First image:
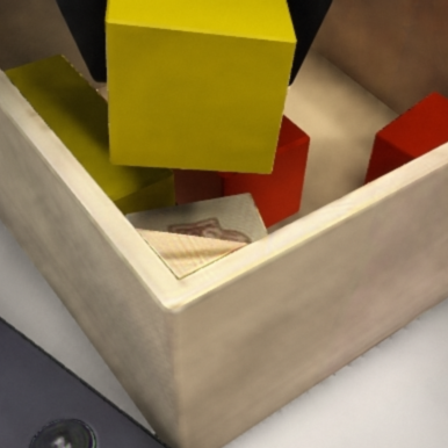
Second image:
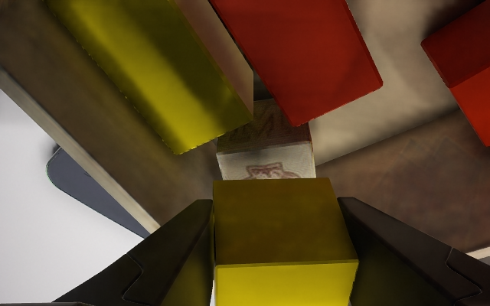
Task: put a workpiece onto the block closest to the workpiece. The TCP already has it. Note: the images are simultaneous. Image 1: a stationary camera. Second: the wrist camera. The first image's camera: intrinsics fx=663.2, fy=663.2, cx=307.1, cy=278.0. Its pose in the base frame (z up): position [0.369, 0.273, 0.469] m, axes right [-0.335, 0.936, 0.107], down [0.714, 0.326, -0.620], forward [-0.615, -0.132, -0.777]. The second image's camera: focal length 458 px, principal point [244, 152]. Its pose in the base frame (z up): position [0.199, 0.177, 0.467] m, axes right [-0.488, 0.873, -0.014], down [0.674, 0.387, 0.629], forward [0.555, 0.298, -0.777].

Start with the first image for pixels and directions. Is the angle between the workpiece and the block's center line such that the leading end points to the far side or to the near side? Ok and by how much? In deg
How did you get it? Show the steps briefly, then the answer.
If it were straight, the workpiece would be seen about 51° from end-on
It's seen about 55° from end-on
Its tail end leans 55 - 51 = 4° to the far side, so its leading end points to the near side
=> near side, 4°
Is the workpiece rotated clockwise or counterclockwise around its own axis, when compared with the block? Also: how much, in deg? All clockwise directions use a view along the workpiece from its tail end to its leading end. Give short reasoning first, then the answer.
Across its leading end, its midline runs from [113, 118] to [264, 129]
Matched to the block, that would run from [114, 127] to [261, 120]
So it's rolled about 12° clockwise
=> clockwise, 12°
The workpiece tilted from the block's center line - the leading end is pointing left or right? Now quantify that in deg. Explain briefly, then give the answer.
Leading end at [191, 123]
20 mm back along its center line: [198, 27]
If it were straight, that would be at [187, 30]
The difference has a component of 10.6 px right
At about 5.87 px/mm, that's 10.6 / 5.87 = 1.8 mm
Its tail end leans asin(1.8 / 20) = 5° that way, so its leading end points left
=> left, 5°
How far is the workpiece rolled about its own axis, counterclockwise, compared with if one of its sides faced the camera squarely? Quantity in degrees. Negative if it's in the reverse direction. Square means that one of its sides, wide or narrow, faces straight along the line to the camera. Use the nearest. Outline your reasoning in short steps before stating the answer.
Across its leading end, its midline runs from [113, 118] to [264, 129]
Square to the camera, that would run from [114, 115] to [264, 132]
So it's rolled about 4° counterclockwise
=> 4
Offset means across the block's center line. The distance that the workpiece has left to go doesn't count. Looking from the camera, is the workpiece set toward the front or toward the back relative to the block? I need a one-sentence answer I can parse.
It is set toward the back.
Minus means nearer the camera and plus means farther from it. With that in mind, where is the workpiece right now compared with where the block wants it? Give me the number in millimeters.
+9.9 mm
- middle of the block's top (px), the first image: [204, 247]
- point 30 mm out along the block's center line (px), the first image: [202, 138]
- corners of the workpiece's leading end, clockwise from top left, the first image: [117, 76], [257, 89], [271, 175], [109, 166]
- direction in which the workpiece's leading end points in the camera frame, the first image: [-0.19, 0.67, 0.72]
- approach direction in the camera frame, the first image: [-0.11, 0.62, 0.78]
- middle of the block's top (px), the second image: [270, 182]
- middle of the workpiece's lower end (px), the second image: [267, 220]
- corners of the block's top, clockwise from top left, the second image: [214, 154], [312, 140], [320, 209], [233, 219]
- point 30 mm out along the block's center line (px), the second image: [273, 258]
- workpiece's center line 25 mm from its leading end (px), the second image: [281, 300]
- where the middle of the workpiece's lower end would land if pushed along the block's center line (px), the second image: [265, 159]
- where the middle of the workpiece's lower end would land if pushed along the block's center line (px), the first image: [194, 214]
